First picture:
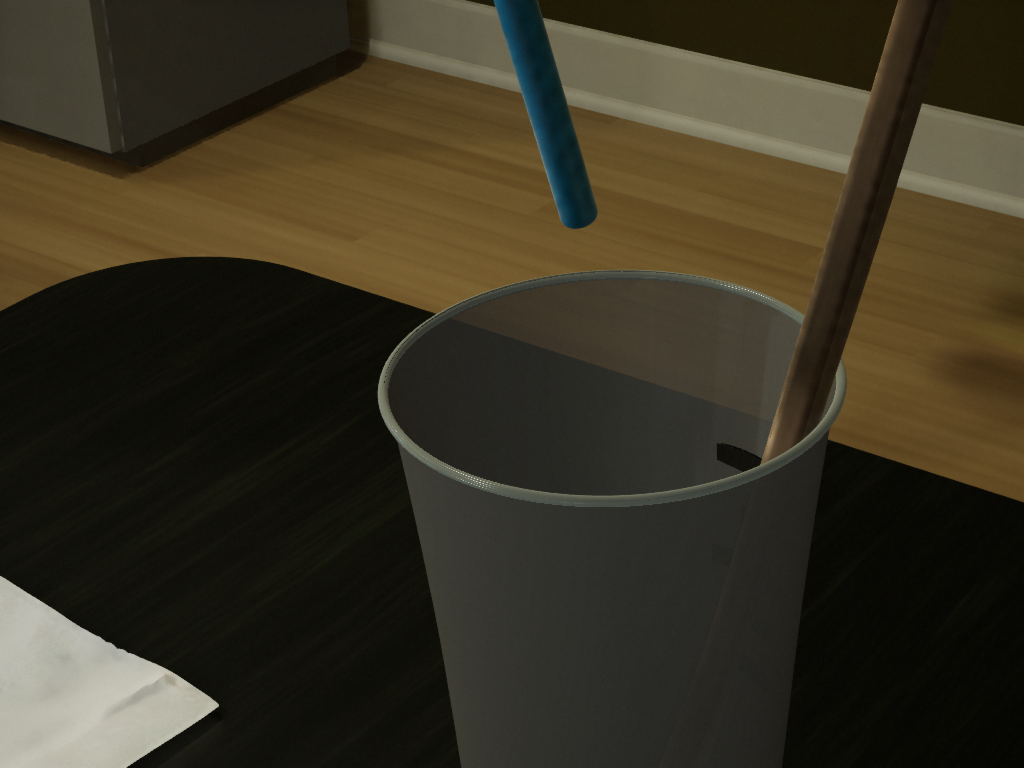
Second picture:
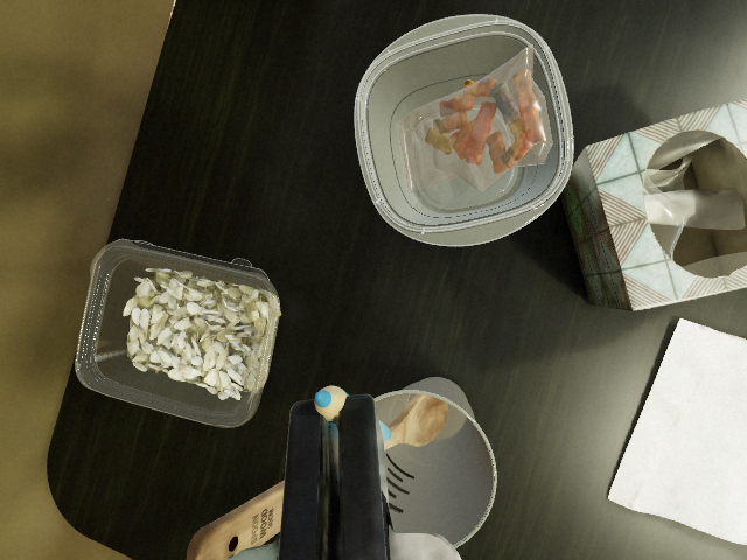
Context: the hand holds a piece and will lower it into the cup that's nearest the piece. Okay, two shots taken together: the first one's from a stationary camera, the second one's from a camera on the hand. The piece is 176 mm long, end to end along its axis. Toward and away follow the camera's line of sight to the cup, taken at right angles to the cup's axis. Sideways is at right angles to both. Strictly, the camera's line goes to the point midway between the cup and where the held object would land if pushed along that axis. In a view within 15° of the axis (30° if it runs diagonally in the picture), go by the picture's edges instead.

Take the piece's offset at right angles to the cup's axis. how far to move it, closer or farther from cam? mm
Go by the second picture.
farther, 30.7 mm

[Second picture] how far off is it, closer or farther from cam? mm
closer, 30.7 mm

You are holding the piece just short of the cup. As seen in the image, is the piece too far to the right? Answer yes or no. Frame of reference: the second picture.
No

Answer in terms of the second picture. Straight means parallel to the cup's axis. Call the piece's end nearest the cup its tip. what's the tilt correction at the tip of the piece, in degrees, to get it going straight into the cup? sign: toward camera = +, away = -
+18°

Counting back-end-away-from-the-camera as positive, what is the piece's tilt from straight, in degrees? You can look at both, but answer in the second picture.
-18 degrees
